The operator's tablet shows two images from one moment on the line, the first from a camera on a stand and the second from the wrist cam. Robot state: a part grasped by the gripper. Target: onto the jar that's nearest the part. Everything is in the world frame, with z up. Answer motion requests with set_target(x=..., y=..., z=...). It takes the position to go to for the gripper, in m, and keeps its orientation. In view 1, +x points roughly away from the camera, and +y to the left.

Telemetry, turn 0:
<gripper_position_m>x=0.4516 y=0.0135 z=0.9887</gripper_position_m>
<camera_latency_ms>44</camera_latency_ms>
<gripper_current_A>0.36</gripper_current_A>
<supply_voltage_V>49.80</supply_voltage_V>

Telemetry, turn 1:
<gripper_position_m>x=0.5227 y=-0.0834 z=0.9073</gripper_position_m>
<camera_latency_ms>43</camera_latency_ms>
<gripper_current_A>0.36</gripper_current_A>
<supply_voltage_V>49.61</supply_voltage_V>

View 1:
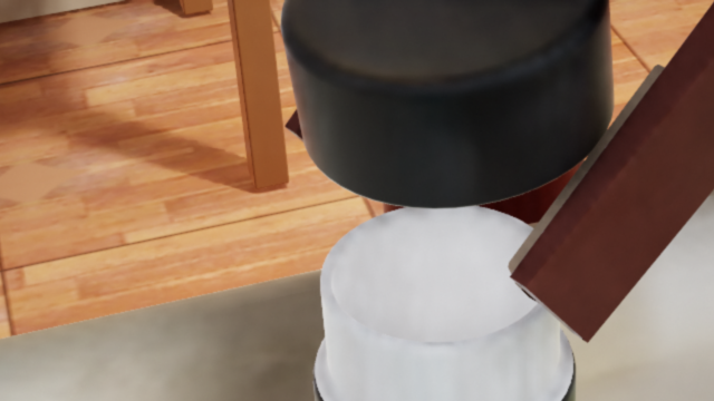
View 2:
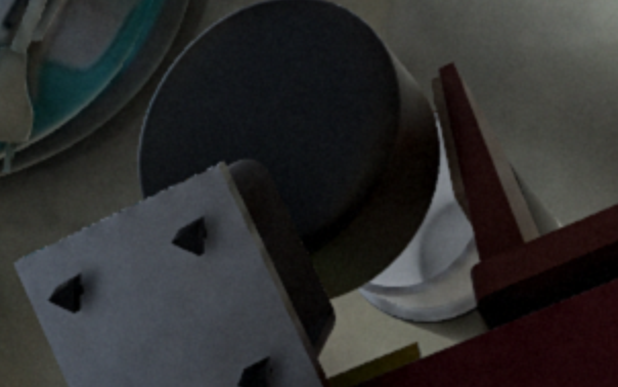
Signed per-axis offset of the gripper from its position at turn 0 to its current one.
x=0.0711 y=-0.0969 z=-0.0814
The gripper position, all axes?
x=0.5227 y=-0.0834 z=0.9073
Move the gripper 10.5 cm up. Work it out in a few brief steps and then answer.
Now at x=0.5227 y=-0.0834 z=0.9073
Move by x=0.0000 y=0.0000 z=0.1050
x: 0.5227 + 0.0000 = 0.5227
y: -0.0834 + 0.0000 = -0.0834
z: 0.9073 + 0.1050 = 1.0123
Answer: set_target(x=0.5227, y=-0.0834, z=1.0123)
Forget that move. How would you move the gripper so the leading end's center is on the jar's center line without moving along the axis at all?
set_target(x=0.5252, y=-0.0791, z=0.9073)
